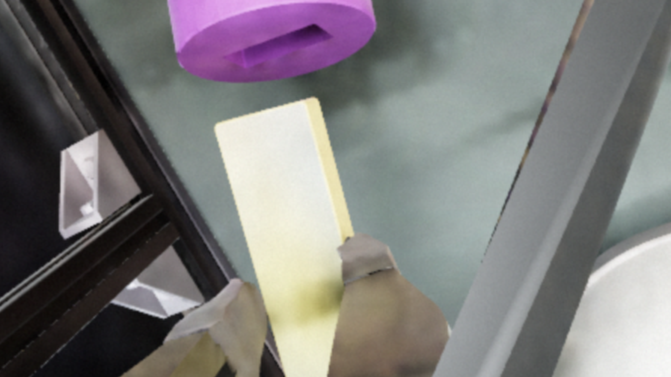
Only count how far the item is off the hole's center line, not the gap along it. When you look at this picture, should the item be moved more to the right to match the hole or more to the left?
right

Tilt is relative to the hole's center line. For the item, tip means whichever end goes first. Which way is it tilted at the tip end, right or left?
left

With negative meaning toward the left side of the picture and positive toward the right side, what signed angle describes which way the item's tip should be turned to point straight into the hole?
+5°

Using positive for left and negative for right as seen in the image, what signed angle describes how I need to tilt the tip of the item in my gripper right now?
-5°

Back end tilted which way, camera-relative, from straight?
Away from the camera.

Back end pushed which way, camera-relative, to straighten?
Toward the camera.

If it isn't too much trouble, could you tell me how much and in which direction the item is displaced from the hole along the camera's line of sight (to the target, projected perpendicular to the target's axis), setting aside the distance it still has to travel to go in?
2.0 mm toward the camera

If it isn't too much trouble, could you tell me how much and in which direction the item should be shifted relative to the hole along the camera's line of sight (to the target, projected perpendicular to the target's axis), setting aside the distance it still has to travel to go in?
2.0 mm away from the camera

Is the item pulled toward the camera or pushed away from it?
pulled
